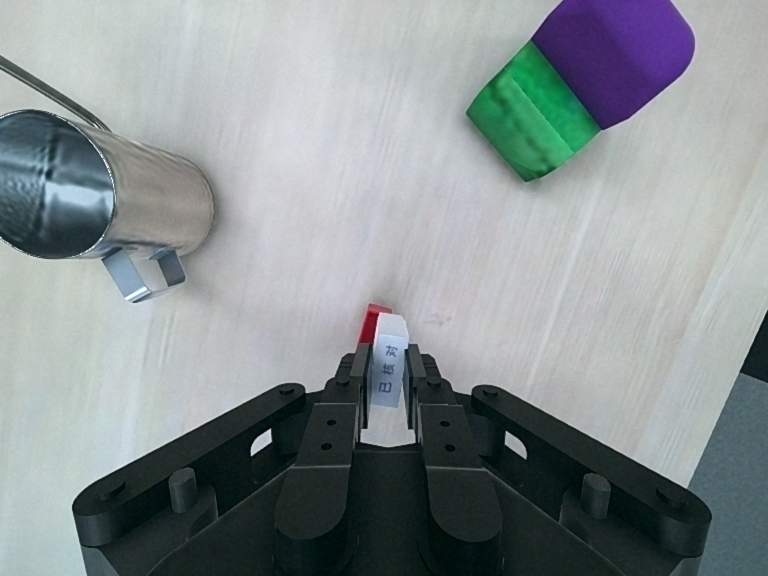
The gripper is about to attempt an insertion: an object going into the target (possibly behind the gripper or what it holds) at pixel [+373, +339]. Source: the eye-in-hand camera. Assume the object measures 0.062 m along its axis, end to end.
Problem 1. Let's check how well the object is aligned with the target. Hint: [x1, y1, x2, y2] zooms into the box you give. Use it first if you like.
[310, 240, 470, 400]
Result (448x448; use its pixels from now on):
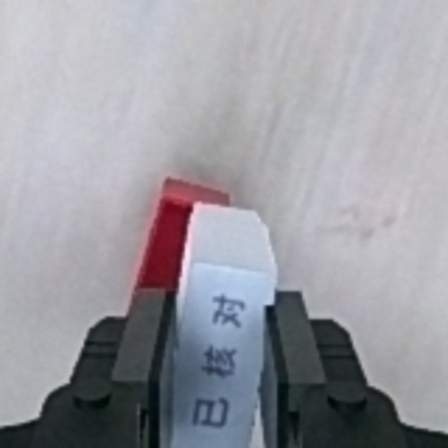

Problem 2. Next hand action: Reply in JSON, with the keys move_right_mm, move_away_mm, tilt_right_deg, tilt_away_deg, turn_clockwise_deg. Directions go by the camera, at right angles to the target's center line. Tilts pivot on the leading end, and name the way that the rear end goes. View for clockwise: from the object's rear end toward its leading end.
{"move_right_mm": -8.9, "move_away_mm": 0.9, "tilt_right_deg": 0, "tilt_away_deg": 5, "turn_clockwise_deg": 7}

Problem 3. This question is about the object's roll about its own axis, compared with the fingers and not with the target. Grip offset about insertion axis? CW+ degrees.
+9°

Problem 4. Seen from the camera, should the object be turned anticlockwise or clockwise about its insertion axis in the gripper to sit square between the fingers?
Anticlockwise

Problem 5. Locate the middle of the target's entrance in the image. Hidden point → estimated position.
(176, 279)

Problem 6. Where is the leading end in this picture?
(214, 279)

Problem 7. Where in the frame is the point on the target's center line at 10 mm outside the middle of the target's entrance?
(175, 293)

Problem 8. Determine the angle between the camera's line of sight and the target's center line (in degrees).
19

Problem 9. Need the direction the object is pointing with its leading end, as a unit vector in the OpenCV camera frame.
[0.00, -0.07, 1.00]

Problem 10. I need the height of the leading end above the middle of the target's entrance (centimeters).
0.25

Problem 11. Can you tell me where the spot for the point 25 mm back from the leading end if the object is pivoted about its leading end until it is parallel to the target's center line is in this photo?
(216, 319)

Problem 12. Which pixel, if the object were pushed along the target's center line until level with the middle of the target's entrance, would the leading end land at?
(214, 276)

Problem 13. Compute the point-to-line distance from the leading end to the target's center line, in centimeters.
0.90

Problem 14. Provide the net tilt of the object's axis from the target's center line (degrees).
5
